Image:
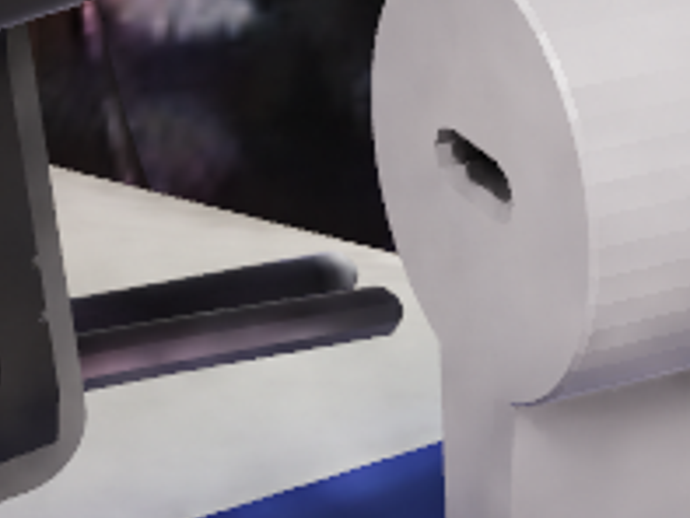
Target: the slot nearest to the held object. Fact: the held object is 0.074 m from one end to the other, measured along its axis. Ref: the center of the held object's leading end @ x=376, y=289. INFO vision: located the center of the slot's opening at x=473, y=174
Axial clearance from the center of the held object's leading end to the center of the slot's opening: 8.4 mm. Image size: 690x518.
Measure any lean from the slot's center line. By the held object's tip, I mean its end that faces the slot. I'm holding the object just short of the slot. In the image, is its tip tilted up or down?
Down
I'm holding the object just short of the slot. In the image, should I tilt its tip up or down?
Up
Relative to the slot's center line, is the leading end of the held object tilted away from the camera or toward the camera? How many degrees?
Away, 1°
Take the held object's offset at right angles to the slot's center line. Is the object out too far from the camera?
Yes
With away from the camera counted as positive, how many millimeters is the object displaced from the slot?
4 mm
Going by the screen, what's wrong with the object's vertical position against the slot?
It's low
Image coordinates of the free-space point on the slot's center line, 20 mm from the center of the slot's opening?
x=244, y=221
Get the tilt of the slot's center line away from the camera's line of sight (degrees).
64°
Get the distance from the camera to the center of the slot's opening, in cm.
23.8 cm
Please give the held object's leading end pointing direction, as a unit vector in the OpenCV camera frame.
[0.91, -0.08, 0.41]
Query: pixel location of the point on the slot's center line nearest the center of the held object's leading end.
x=378, y=193
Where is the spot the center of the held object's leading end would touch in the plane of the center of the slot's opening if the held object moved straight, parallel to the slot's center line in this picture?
x=469, y=268
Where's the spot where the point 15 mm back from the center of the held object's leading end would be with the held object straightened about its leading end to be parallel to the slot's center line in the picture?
x=203, y=327
